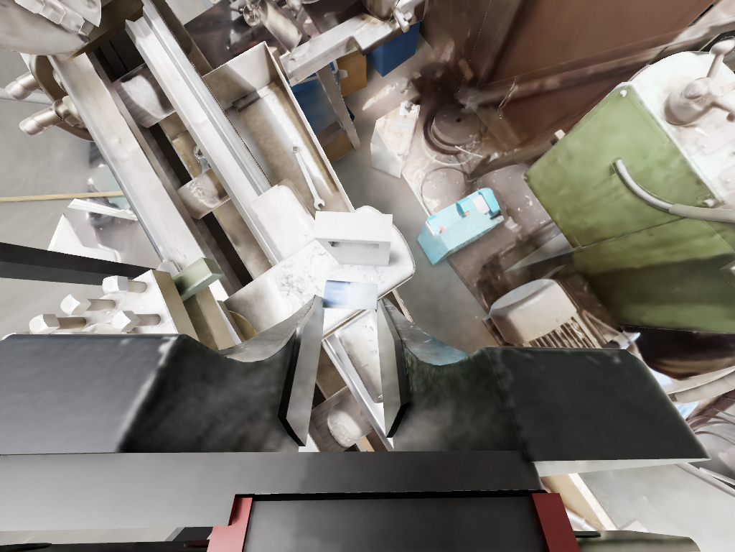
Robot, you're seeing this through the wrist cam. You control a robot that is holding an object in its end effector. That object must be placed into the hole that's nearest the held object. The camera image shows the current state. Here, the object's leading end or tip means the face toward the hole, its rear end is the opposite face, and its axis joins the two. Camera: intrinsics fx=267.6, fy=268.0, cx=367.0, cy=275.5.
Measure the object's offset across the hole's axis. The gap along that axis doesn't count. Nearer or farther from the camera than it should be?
nearer
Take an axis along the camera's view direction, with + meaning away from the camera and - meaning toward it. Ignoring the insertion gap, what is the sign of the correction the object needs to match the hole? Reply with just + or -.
+
